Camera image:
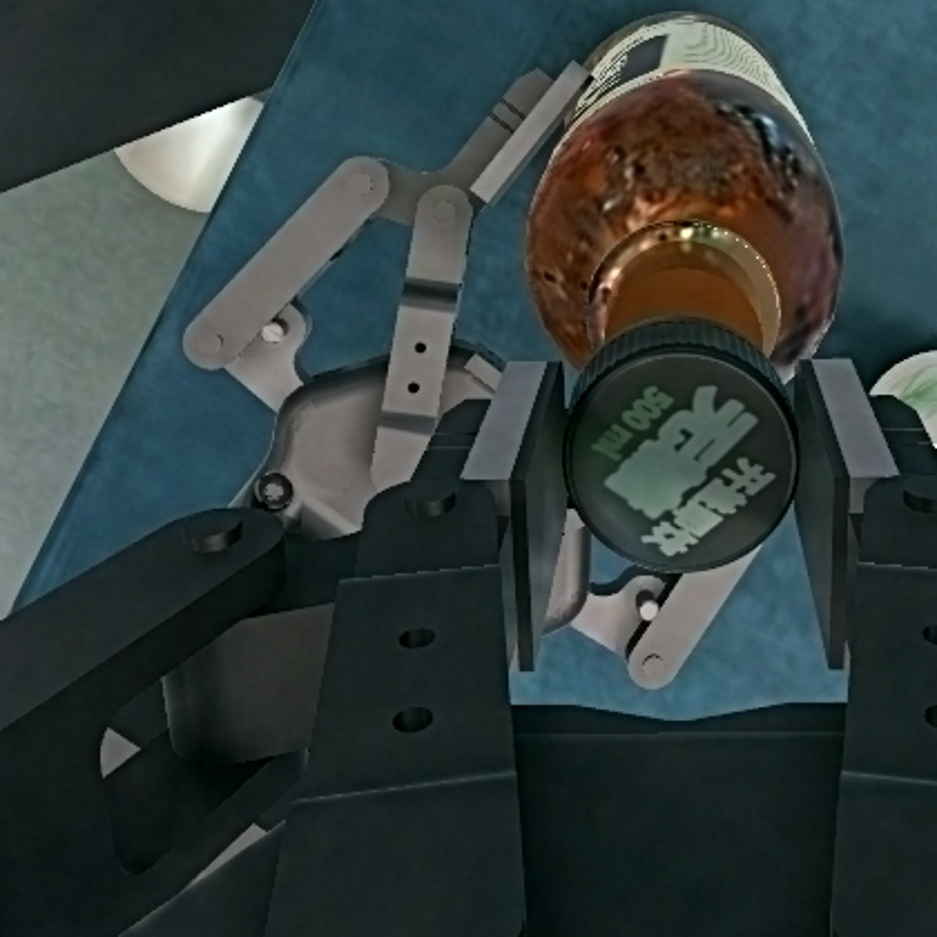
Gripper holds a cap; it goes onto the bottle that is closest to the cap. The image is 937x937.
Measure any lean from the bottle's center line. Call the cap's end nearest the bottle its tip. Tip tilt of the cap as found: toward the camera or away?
As found, the tip is tilted 7° away from the camera.

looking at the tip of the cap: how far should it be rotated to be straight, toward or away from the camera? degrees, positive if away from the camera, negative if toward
-7°

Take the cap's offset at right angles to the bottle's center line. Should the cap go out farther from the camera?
No

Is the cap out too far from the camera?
Yes

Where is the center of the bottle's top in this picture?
(683, 345)

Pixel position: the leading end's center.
(679, 423)

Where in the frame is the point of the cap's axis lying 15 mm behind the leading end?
(678, 458)

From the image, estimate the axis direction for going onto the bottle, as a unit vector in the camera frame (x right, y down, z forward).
[0.03, -0.27, 0.96]

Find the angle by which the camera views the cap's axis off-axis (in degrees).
17°

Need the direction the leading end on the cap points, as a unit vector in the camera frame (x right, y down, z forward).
[0.00, -0.16, 0.99]

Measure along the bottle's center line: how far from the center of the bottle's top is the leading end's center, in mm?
24.8 mm

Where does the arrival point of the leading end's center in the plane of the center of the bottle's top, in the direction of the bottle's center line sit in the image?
(683, 359)

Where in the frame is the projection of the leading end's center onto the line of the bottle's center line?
(678, 406)
